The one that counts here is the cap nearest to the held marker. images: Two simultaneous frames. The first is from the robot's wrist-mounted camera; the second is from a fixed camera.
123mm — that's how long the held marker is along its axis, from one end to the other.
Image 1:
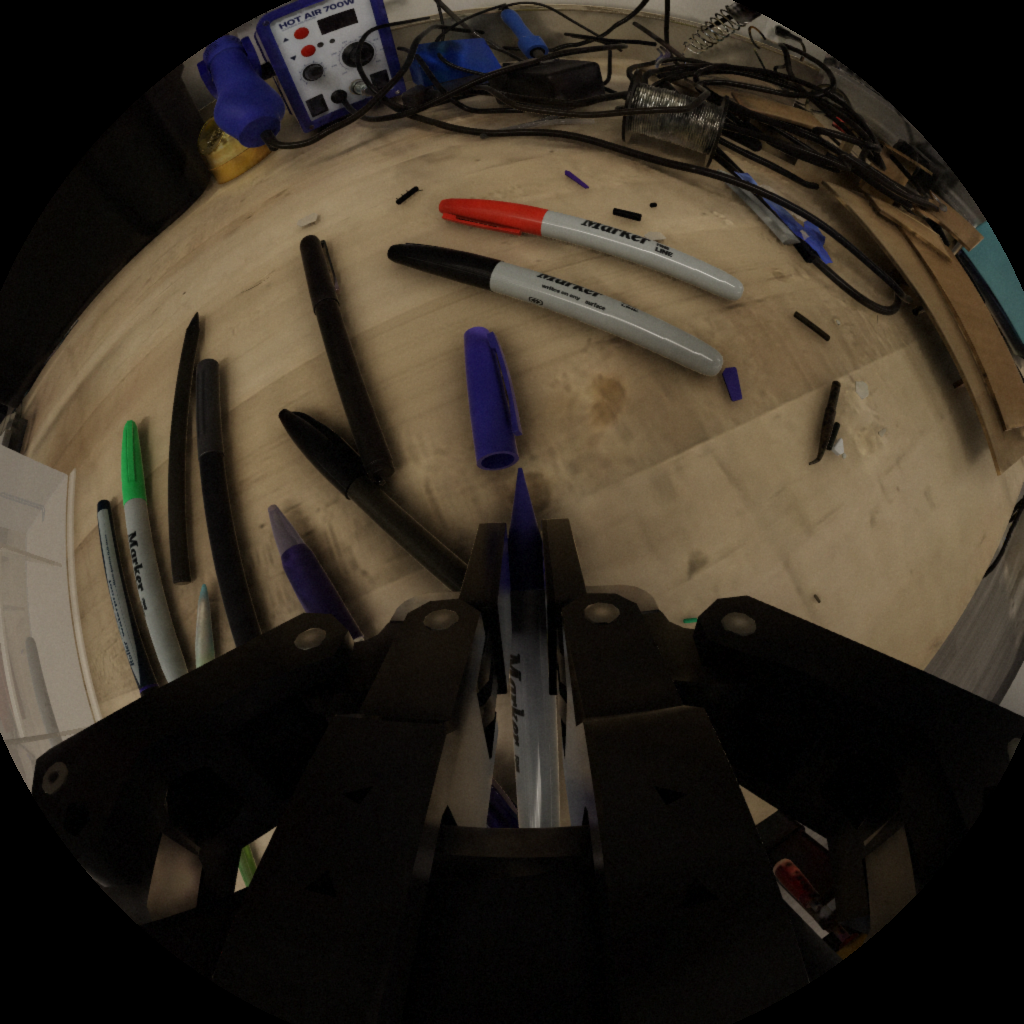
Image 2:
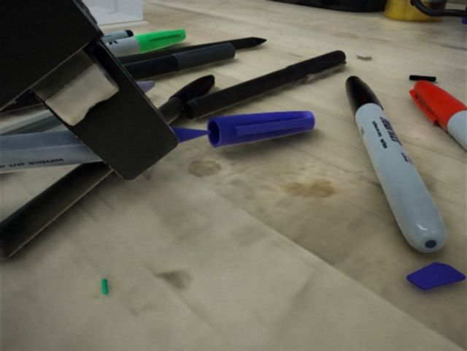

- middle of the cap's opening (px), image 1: [497, 461]
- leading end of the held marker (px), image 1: [520, 467]
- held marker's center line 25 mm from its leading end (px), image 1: [525, 562]
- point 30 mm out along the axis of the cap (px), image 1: [516, 568]
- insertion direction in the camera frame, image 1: [-0.16, -0.94, 0.30]
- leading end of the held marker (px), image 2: [210, 132]
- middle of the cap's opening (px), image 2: [213, 132]
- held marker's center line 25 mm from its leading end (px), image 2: [141, 139]
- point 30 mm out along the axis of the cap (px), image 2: [137, 142]
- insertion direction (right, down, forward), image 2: [0.86, -0.17, 0.48]
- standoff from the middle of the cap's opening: 4.5 mm
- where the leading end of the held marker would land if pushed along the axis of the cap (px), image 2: [221, 130]
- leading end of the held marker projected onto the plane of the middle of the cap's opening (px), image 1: [517, 452]

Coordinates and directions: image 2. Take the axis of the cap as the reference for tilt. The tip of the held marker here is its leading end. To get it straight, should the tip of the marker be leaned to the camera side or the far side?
Lean it 7° to the far side.

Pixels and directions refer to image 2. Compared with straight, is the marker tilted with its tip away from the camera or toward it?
It's tilted with its tip toward the camera.

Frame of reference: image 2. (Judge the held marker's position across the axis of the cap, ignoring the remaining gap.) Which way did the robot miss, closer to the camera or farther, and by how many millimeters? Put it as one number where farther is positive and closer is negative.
-6.4 mm

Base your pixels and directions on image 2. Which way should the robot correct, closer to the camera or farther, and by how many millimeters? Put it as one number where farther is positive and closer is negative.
+6.4 mm

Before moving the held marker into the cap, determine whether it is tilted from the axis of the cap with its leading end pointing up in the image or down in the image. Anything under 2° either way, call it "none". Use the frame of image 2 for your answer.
none

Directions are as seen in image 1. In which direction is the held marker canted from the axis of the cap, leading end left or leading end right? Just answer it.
right

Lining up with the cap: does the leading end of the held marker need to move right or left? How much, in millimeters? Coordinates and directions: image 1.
5.6 mm left
